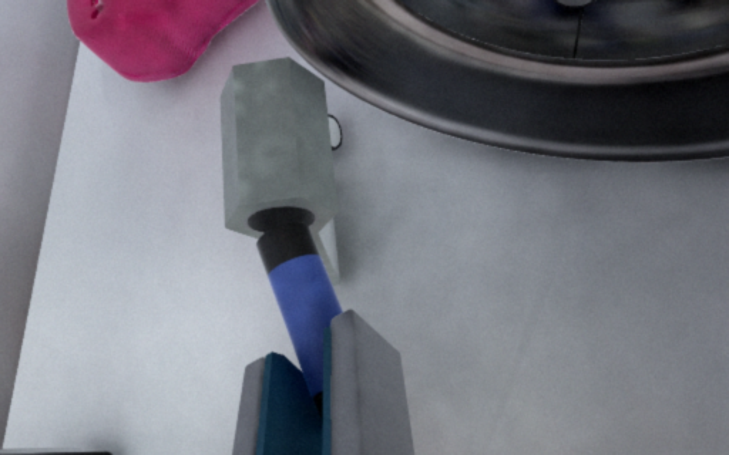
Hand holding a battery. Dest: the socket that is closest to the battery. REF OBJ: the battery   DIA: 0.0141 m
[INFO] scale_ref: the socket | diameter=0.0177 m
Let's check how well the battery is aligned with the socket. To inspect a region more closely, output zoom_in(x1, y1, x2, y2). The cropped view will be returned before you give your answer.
zoom_in(150, 160, 390, 400)
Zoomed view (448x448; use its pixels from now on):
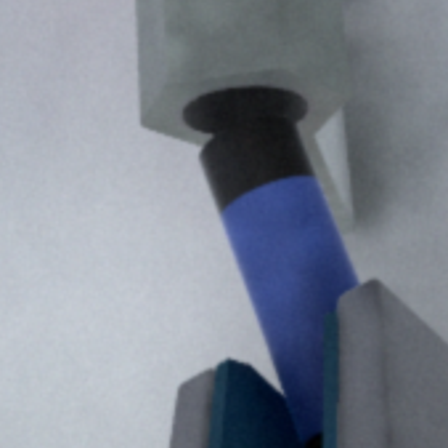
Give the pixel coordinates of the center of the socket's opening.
[245, 112]
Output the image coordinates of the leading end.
[243, 130]
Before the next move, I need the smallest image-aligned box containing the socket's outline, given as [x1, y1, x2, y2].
[181, 86, 309, 136]
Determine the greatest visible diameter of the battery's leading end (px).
99 px
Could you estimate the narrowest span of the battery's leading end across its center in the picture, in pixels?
37 px
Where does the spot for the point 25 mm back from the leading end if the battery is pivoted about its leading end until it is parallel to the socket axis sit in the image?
[256, 311]
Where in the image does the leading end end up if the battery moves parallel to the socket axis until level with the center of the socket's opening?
[241, 104]
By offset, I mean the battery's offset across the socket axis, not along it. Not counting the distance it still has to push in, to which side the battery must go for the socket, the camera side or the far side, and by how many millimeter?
To the far side, 2.8 mm.
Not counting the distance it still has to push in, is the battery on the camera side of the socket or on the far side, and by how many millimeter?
On the camera side, 2.8 mm.
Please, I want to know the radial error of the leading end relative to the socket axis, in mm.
2.8 mm
